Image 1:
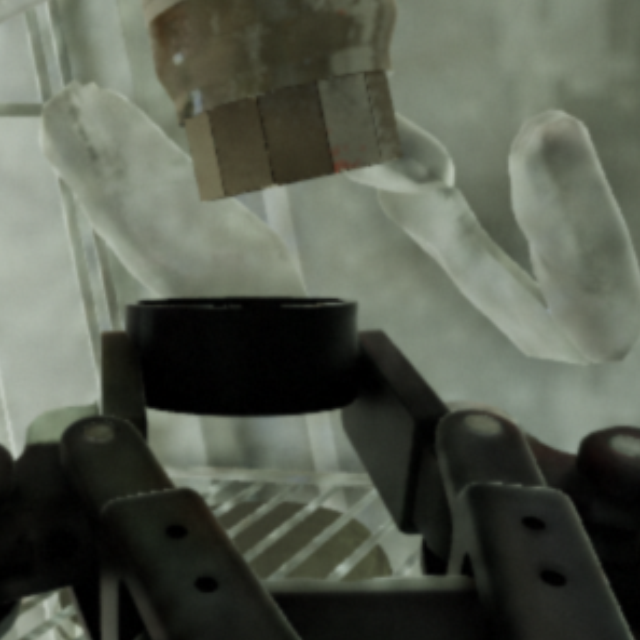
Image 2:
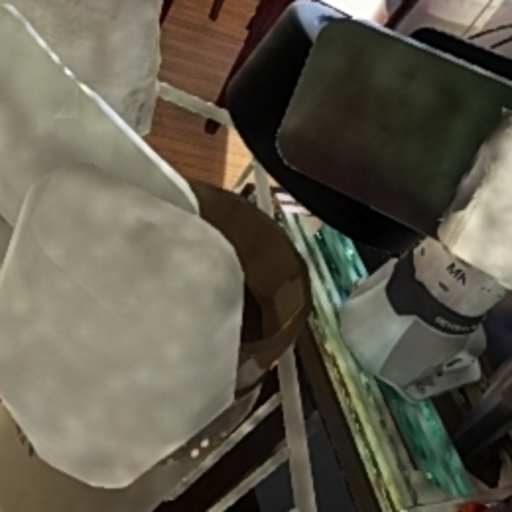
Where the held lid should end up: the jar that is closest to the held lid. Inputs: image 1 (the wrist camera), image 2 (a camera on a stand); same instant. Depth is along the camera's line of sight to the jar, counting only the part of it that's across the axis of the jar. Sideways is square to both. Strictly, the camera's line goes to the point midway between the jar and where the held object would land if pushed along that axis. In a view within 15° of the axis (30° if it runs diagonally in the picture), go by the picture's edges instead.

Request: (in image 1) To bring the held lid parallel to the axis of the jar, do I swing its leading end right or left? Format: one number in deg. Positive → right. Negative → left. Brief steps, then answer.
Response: Leading end at (238, 301)
10 mm back along its center line: (239, 352)
If it were straight, that would be at (248, 351)
The difference has a component of 9.3 px left
At about 5.16 px/mm, that's 9.3 / 5.16 = 1.8 mm
Its back end leans asin(1.8 / 10) = 10° that way, so its leading end points right
Answer: -10
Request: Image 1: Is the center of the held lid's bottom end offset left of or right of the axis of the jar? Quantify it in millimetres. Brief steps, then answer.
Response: Leading end at (238, 301), jar at (298, 181)
Gap along the axis ≈ 20.3 mm
Pushed straight on, it lands at (217, 198)
Its miss has a component of 82.7 px left
Scale that way ≈ 5.25 px/mm
Offset = 82.7 / 5.25 = 15.8 mm
Answer: left, 15.8 mm
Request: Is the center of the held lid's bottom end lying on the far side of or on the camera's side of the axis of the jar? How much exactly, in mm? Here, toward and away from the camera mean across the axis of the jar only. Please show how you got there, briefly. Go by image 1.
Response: Image 1: leading end at (238, 301), jar at (298, 181)
Image 2: leading end at (324, 159), jar at (222, 258)
Let g be the gap along the axis, d the offset away from image 1's camera, and s the offset to the right in image 1
s ≈ -15.8 mm
In image 1 it looks 20.3 mm out along the axis: 1.0 g + 0.01 d = 20.3
In image 2 it looks 4.2 mm across the axis (right is positive): -1.0 d - 0.02 s = 4.2
Solving: g = 20.3 mm, d = -3.9 mm
Answer: camera's side, 3.9 mm
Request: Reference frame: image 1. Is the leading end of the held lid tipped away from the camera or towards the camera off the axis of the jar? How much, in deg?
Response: away, 5°
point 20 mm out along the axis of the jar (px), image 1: (318, 282)
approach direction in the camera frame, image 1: [-0.21, -0.98, -0.05]
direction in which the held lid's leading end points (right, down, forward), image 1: [-0.02, -1.00, -0.01]
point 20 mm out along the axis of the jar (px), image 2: (275, 186)
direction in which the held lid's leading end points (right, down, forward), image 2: [-0.57, 0.67, 0.47]
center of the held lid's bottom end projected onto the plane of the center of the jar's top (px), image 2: (270, 228)
